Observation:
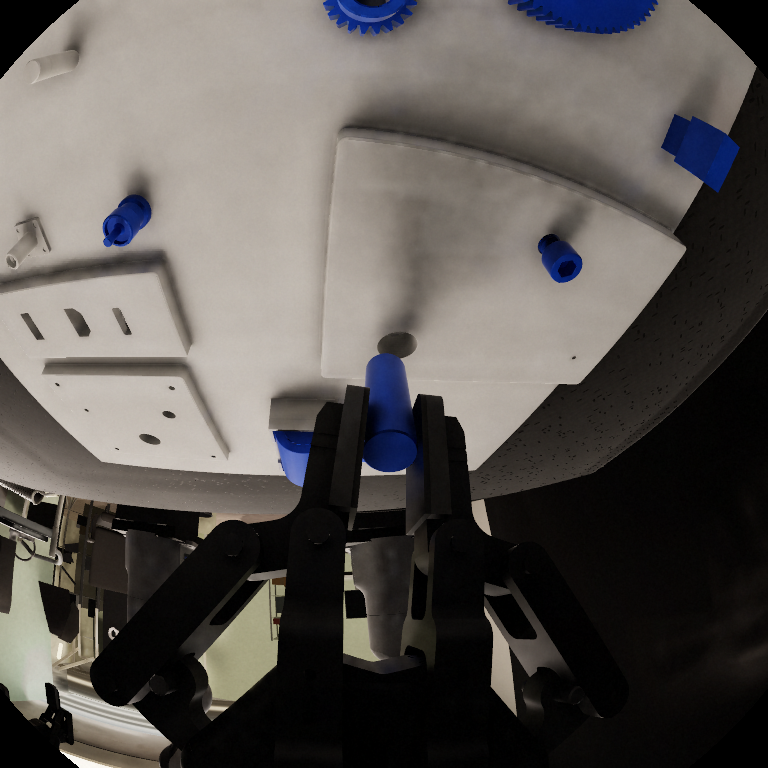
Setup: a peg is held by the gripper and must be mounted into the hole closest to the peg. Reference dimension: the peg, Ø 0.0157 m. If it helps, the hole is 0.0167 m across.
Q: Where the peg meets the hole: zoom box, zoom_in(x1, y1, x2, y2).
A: zoom_in(260, 320, 470, 530)
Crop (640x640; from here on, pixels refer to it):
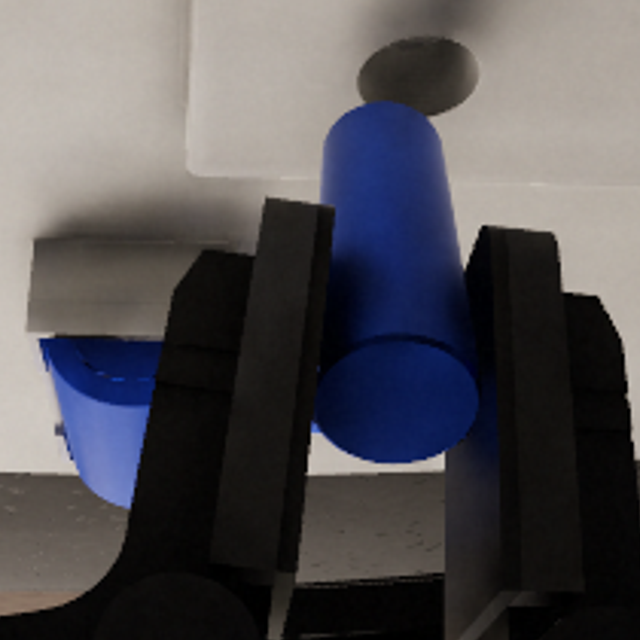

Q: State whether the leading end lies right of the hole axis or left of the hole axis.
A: left

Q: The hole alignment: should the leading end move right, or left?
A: right

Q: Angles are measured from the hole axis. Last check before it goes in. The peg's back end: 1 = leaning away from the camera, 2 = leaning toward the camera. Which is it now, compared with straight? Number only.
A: 2

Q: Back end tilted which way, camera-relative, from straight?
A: Toward the camera.

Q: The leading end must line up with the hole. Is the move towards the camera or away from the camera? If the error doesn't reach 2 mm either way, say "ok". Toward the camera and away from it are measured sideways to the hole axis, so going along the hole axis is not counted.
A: ok

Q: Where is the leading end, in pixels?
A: (382, 155)

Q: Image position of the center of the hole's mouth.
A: (419, 79)

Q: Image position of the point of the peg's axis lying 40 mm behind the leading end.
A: (393, 344)

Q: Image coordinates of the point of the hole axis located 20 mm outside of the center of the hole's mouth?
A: (437, 199)

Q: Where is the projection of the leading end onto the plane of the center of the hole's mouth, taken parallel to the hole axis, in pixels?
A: (374, 86)

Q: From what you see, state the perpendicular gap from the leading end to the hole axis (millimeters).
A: 6.2 mm
